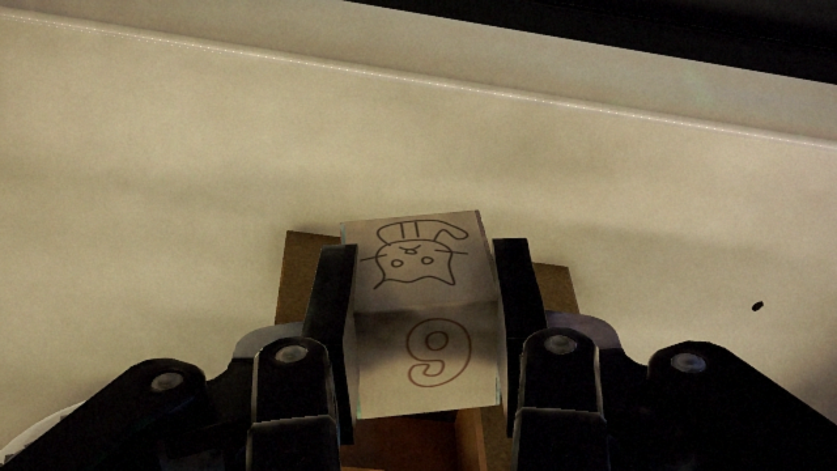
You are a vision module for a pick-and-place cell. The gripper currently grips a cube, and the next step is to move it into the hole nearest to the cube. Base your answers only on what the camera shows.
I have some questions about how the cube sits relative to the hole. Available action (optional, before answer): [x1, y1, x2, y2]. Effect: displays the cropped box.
[270, 181, 560, 471]
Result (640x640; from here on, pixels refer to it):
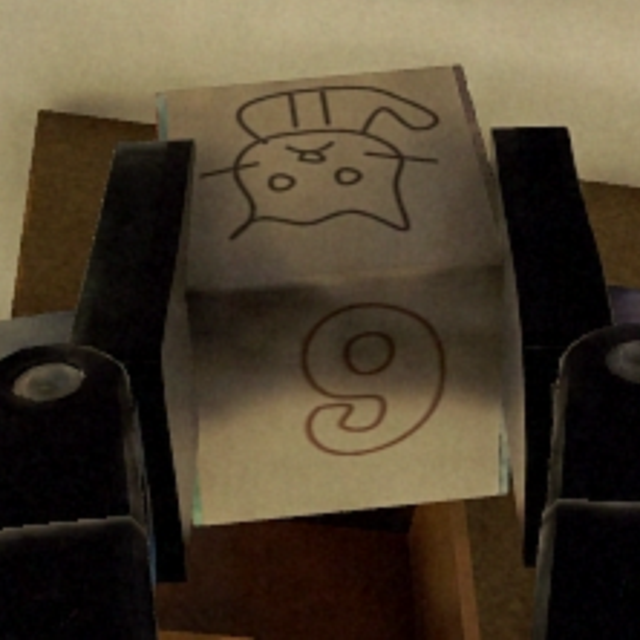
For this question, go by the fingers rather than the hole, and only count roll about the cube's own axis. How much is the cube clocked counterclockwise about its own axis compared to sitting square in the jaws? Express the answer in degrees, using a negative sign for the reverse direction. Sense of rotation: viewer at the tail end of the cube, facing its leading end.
5
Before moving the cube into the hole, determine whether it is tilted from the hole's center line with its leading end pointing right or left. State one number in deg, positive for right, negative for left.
13
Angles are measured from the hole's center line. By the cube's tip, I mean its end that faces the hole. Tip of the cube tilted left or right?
Right
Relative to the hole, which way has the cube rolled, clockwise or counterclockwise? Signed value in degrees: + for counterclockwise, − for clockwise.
4
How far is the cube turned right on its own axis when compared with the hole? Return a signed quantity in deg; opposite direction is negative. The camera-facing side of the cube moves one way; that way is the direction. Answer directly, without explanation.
4
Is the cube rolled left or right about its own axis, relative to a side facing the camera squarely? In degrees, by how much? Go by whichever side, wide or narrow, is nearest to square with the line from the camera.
right, 5 degrees
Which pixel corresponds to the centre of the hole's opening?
[306, 522]
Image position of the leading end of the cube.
[334, 402]
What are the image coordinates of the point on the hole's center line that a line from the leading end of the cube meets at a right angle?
[339, 404]
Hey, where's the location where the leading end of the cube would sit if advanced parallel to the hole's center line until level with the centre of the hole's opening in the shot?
[301, 521]
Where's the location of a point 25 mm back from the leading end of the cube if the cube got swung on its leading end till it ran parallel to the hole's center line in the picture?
[386, 212]
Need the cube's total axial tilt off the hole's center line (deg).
13 degrees
